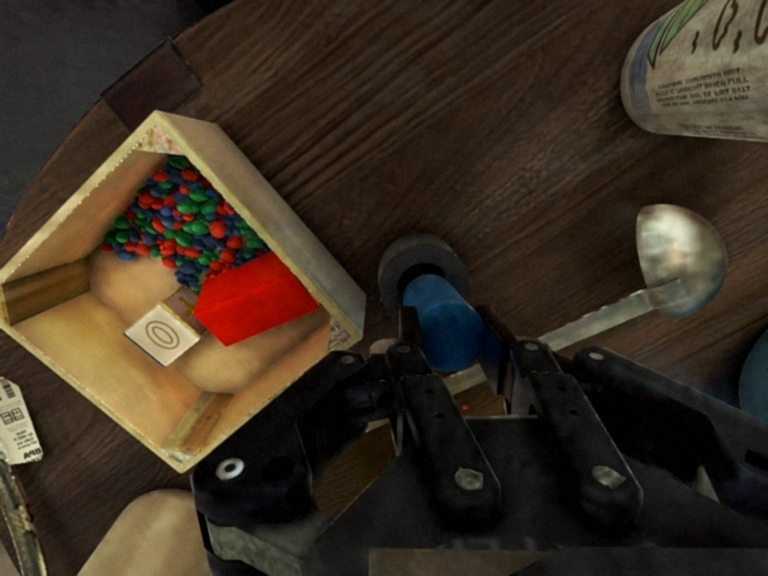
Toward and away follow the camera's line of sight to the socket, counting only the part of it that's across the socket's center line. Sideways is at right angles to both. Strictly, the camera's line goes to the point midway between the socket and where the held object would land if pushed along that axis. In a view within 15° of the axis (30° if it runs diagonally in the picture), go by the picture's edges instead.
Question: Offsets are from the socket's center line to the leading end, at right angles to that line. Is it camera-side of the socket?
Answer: No.
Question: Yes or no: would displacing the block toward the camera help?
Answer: Yes
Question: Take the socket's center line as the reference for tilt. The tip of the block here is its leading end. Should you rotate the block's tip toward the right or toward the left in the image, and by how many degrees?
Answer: Toward the right, 3°
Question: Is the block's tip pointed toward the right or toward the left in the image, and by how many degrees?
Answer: Toward the left, 3°
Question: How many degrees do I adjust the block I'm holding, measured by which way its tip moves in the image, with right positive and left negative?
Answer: 3°
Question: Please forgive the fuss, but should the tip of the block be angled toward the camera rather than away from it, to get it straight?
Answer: Yes
